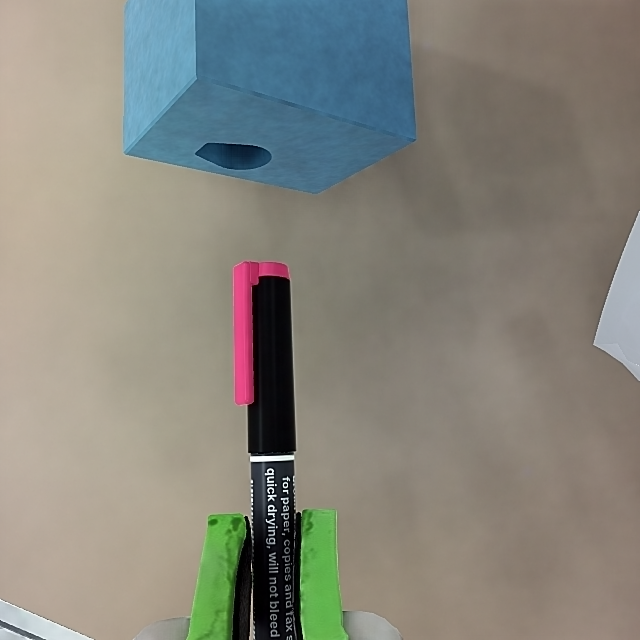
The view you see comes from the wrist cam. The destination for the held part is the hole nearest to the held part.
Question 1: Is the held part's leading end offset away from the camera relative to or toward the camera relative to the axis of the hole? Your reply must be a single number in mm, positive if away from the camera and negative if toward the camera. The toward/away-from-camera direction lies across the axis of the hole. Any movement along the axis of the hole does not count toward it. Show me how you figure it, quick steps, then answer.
Leading end at (262, 266), hole at (234, 156)
Gap along the axis ≈ 28.1 mm
Pushed straight in, it lands at (259, 157)
Its miss has a component of 0.7 px away from the camera
Scale that way ≈ 1.64 px/mm
Offset = 0.7 / 1.64 = 0.4 mm
=> 0.4

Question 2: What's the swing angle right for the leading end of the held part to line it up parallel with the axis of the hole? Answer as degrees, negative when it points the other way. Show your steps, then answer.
Leading end at (262, 266)
50 mm back along its center line: (266, 477)
If it were straight, that would be at (268, 476)
The difference has a component of 1.6 px left
At about 4.36 px/mm, that's 1.6 / 4.36 = 0.4 mm
Its rear end leans asin(0.4 / 50) = 0° that way
=> 0
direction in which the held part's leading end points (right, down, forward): [-0.04, -0.98, 0.18]
